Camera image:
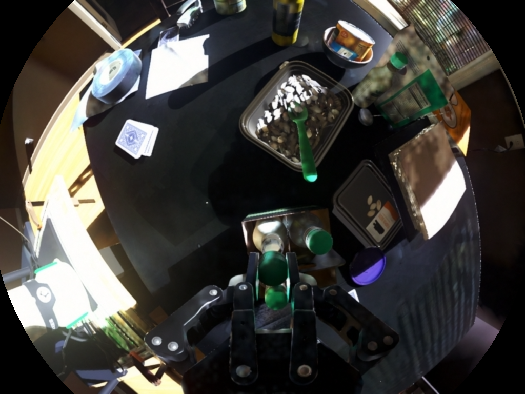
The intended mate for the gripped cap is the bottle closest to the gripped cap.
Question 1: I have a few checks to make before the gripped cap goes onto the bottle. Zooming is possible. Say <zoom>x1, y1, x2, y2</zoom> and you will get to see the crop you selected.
<zoom>230, 220, 330, 320</zoom>
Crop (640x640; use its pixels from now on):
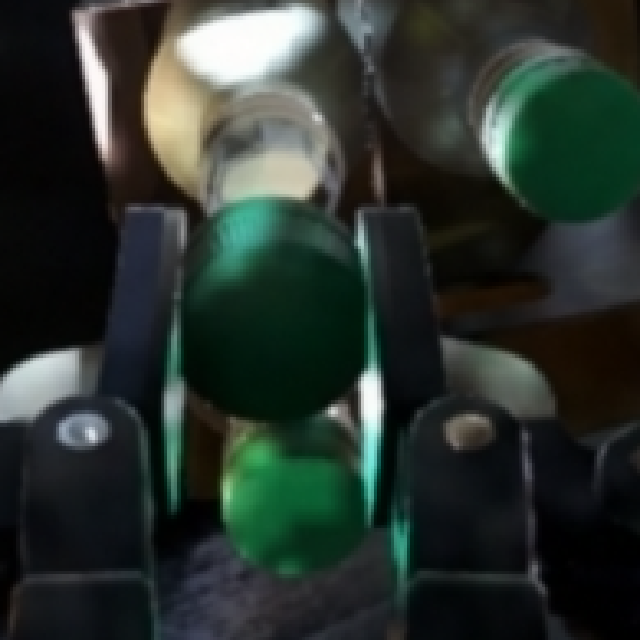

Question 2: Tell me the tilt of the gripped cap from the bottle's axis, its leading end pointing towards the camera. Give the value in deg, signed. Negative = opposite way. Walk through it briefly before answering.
Leading end at (270, 281)
10 mm back along its center line: (271, 313)
If it were straight, that would be at (273, 310)
The difference has a component of 2.9 px farther from the camera
At about 7.21 px/mm, that's 2.9 / 7.21 = 0.4 mm
Its rear end leans asin(0.4 / 10) = 2° that way, so its leading end points closer to the camera
=> 2

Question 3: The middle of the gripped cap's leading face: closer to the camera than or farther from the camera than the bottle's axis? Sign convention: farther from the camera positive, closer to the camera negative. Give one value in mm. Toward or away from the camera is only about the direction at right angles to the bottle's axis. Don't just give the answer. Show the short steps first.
Leading end at (270, 281), bottle at (274, 203)
Gap along the axis ≈ 28.8 mm
Pushed straight on, it lands at (263, 214)
Its miss has a component of 9.1 px farther from the camera
Scale that way ≈ 6.03 px/mm
Offset = 9.1 / 6.03 = 1.5 mm
=> 1.5

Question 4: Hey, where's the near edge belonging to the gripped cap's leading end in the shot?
(259, 194)

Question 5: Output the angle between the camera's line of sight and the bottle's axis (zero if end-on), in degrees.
18°

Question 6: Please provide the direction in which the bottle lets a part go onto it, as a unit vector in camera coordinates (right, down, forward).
[0.01, -0.02, 1.00]
